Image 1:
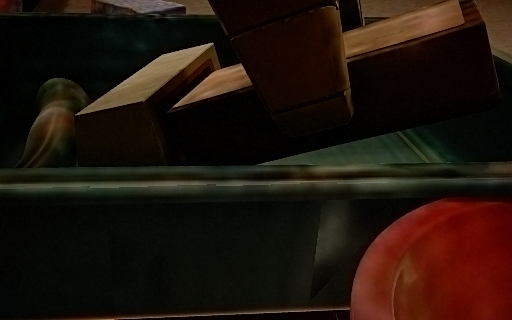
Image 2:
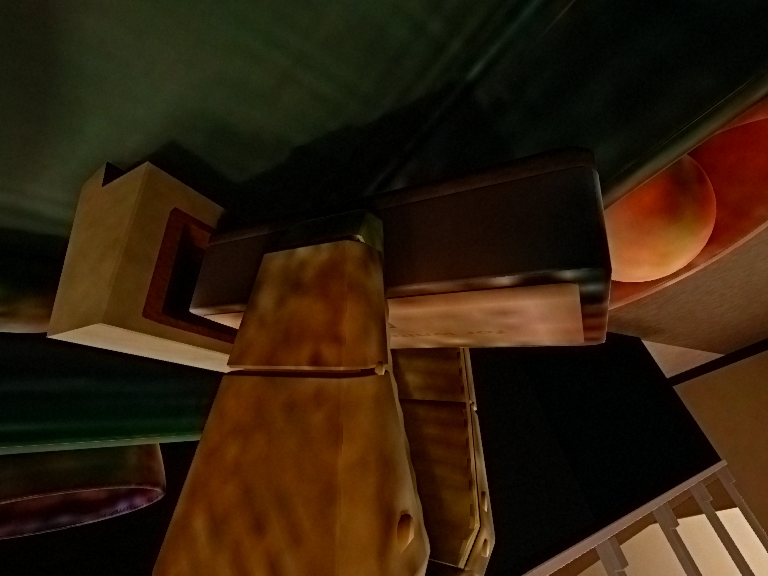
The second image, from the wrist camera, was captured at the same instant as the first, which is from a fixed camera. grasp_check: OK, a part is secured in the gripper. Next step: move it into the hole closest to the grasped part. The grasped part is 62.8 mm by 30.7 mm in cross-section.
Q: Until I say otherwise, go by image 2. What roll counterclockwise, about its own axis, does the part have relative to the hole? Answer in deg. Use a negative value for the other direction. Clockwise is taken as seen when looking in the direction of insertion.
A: 0
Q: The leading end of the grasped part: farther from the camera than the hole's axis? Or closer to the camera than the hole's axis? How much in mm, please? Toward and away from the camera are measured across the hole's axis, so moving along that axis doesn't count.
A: 2.5 mm farther
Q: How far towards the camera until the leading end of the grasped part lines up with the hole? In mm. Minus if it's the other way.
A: 2.5
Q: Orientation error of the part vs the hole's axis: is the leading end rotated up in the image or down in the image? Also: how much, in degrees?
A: 5° up
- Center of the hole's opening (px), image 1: [199, 120]
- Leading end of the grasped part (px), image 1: [202, 121]
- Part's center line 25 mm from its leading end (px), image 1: [252, 107]
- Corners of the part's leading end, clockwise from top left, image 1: [163, 113], [211, 72], [232, 127], [191, 179]
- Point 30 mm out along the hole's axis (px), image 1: [261, 108]
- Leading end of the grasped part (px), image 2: [260, 299]
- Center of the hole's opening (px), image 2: [250, 297]
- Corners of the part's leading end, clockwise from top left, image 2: [208, 233], [311, 291], [301, 351], [185, 311]
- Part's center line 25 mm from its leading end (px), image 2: [308, 294]
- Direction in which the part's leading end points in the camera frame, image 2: [-0.89, 0.09, 0.45]
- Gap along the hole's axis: 2.4 mm
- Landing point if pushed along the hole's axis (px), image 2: [256, 300]
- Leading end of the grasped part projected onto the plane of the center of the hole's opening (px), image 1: [197, 122]
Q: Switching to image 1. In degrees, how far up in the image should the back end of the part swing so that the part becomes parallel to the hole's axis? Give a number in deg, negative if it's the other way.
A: -4
